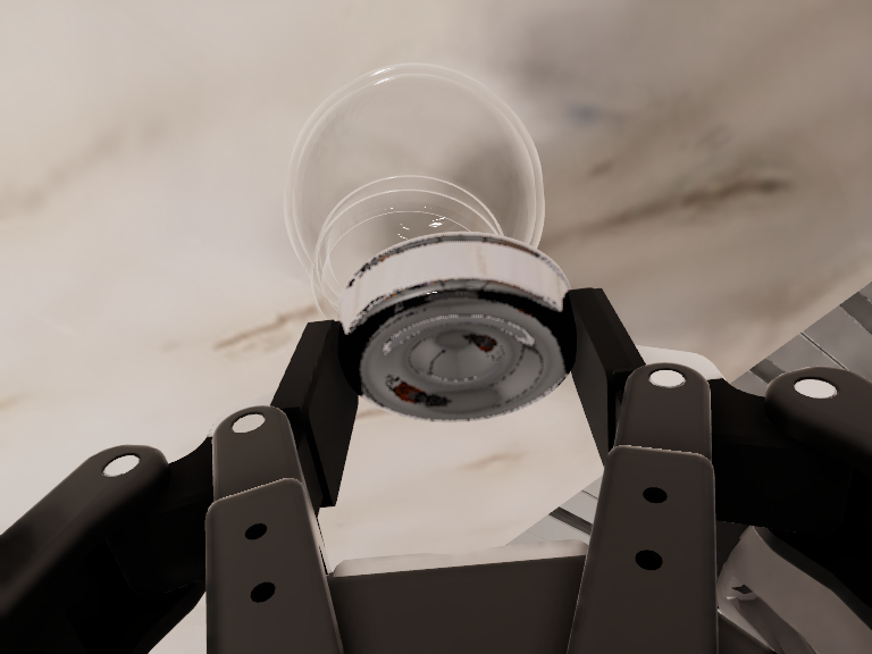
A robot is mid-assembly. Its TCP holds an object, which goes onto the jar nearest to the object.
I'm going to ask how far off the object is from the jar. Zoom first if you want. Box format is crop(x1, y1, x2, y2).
crop(190, 0, 710, 520)
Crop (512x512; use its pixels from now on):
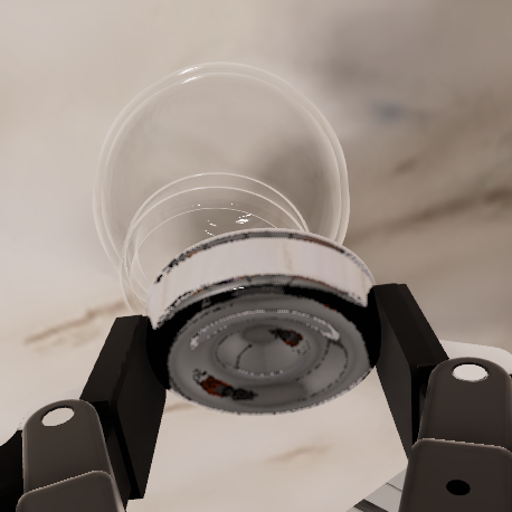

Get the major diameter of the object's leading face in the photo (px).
231 px

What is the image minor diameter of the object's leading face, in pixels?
146 px

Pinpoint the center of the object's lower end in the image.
(261, 310)

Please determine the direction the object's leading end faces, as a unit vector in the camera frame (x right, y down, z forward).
[-0.04, -0.79, 0.61]

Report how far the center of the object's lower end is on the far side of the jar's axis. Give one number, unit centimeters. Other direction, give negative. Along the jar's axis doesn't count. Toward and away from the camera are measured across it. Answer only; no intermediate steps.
-0.1

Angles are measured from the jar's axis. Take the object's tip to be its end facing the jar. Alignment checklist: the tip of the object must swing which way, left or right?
right

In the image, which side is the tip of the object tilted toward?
Left

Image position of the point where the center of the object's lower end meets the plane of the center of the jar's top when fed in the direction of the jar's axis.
(260, 286)

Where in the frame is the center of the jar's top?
(217, 289)

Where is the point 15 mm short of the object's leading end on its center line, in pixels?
(265, 364)

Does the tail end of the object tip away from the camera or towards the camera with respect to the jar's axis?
Away

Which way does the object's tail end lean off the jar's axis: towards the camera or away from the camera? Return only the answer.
Away

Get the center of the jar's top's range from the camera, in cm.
14.9 cm

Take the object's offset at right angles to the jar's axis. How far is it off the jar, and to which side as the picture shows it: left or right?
10 mm to the right

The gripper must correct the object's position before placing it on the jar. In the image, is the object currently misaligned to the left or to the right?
To the right

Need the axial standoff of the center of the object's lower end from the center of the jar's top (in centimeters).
1.0 cm
